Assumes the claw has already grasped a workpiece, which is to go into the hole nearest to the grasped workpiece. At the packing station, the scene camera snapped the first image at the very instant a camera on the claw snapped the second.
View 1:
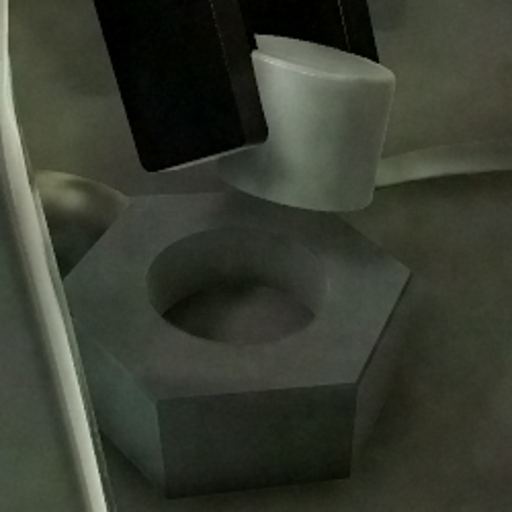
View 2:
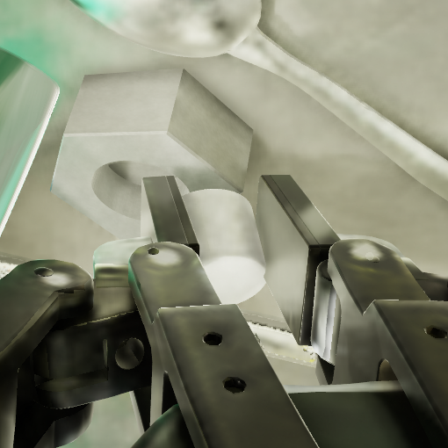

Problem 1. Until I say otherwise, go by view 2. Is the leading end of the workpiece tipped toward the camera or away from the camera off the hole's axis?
away
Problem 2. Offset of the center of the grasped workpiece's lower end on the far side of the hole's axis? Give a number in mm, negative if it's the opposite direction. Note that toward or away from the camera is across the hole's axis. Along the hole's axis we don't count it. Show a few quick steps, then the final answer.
View 2: leading end at (203, 219), hole at (140, 192)
View 1: leading end at (294, 183), hole at (238, 281)
Let g be the gap along the axis, d the offset away from view 2's camera, and s the offset to the right in view 2
s ≈ 16.5 mm
In view 2 it looks 2.2 mm out along the axis: 0.83 g + 0.56 d - 0.03 s = 2.2
In view 1 it looks 14.3 mm out along the axis: 0.78 g - 0.45 d + 0.43 s = 14.3
Solving: g = 6.5 mm, d = -4.8 mm
Final answer: -4.8
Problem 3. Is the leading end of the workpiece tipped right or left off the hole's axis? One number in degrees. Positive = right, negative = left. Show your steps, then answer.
Leading end at (203, 219)
10 mm back along its center line: (211, 254)
If it were straight, that would be at (196, 254)
The difference has a component of 14.2 px right
At about 4.38 px/mm, that's 14.2 / 4.38 = 3.2 mm
Its tail end leans asin(3.2 / 10) = 19° that way, so its leading end points left
Final answer: -19
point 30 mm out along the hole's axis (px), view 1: (231, 81)
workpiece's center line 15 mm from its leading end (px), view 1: (312, 78)
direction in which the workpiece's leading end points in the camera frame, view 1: [-0.22, 0.83, 0.50]
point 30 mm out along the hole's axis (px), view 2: (112, 298)
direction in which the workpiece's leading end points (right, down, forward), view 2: [-0.09, -0.74, 0.66]
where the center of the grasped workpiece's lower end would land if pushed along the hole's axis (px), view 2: (208, 197)
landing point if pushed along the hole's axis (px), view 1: (293, 220)
